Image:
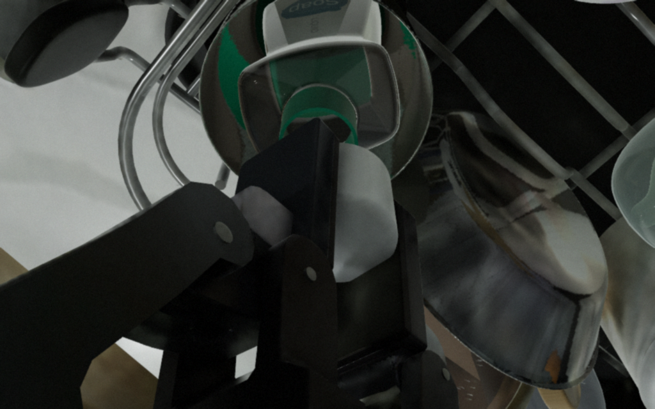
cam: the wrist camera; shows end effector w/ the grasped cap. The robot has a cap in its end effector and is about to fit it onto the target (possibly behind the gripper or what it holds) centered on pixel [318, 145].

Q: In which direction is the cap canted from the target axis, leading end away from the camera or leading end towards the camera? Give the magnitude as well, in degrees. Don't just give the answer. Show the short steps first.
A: Leading end at [337, 187]
10 mm back along its center line: [338, 216]
If it were straight, that would be at [337, 210]
The difference has a component of 6.2 px away from the camera
At about 4.22 px/mm, that's 6.2 / 4.22 = 1.5 mm
Its rear end leans asin(1.5 / 10) = 9° that way, so its leading end points towards the camera
=> 9° towards
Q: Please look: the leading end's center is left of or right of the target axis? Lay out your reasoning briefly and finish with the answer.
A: Leading end at [337, 187], target at [318, 145]
Gap along the axis ≈ 27.5 mm
Pushed straight on, it lands at [335, 136]
Its miss has a component of 17.3 px right
Scale that way ≈ 3.96 px/mm
Offset = 17.3 / 3.96 = 4.4 mm
=> Right
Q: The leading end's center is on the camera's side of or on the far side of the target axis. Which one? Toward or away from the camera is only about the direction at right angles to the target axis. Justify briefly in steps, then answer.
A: Leading end at [337, 187], target at [318, 145]
Gap along the axis ≈ 27.5 mm
Pushed straight on, it lands at [335, 136]
Its miss has a component of 8.5 px towards the camera
Scale that way ≈ 3.63 px/mm
Offset = 8.5 / 3.63 = 2.3 mm
=> Camera's side
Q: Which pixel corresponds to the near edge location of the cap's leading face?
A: [337, 142]
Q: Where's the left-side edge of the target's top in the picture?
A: [278, 145]
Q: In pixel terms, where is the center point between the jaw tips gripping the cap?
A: [336, 190]
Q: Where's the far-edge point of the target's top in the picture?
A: [318, 180]
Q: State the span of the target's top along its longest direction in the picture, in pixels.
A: 79
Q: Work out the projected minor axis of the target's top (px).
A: 72
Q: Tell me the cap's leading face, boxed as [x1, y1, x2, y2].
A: [283, 142, 390, 228]
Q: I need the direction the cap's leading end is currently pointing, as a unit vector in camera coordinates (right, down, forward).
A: [-0.02, -0.61, 0.79]
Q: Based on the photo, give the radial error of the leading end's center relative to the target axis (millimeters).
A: 5.0
